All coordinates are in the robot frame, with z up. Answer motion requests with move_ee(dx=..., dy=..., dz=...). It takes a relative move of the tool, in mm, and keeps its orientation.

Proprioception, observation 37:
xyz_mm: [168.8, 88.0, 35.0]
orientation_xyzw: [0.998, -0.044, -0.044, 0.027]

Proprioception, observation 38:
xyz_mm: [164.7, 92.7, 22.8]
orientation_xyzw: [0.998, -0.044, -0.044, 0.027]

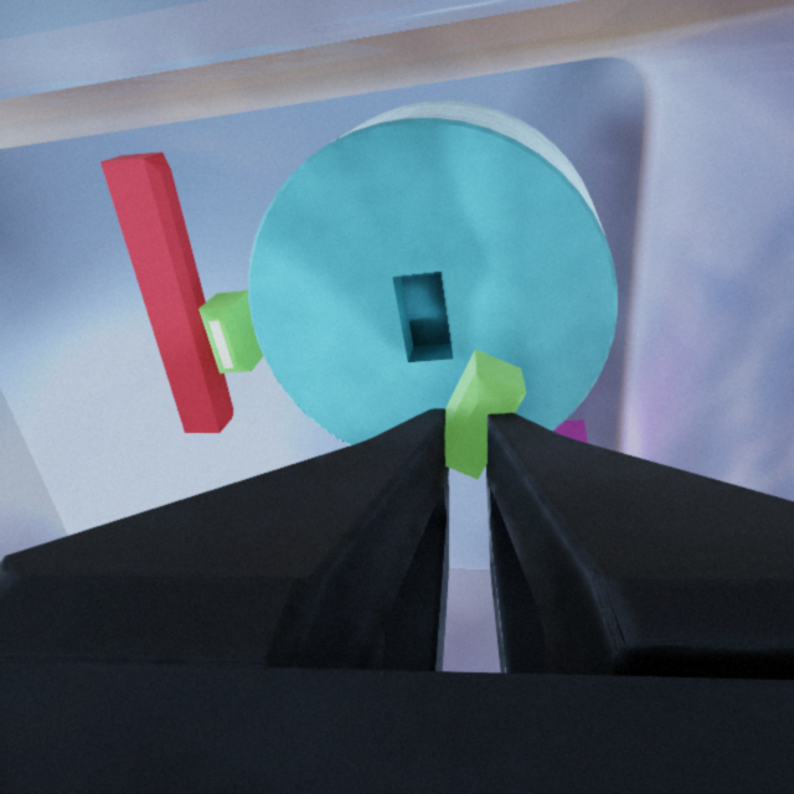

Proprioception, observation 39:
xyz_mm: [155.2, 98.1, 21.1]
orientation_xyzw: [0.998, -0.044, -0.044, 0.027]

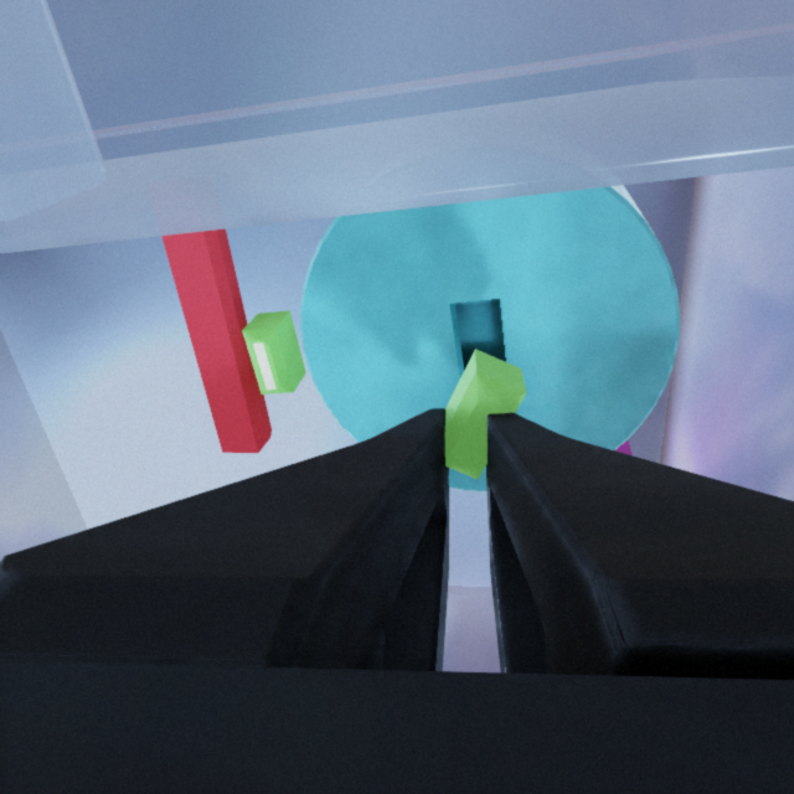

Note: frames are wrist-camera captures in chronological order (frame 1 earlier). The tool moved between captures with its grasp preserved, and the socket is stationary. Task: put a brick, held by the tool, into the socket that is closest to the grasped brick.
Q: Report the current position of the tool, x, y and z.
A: [155.2, 98.1, 21.1]
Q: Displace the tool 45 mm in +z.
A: move_ee(dx=0.0, dy=0.0, dz=45.0)
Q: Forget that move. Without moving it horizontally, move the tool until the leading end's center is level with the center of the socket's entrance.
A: move_ee(dx=0.0, dy=0.0, dz=-13.2)
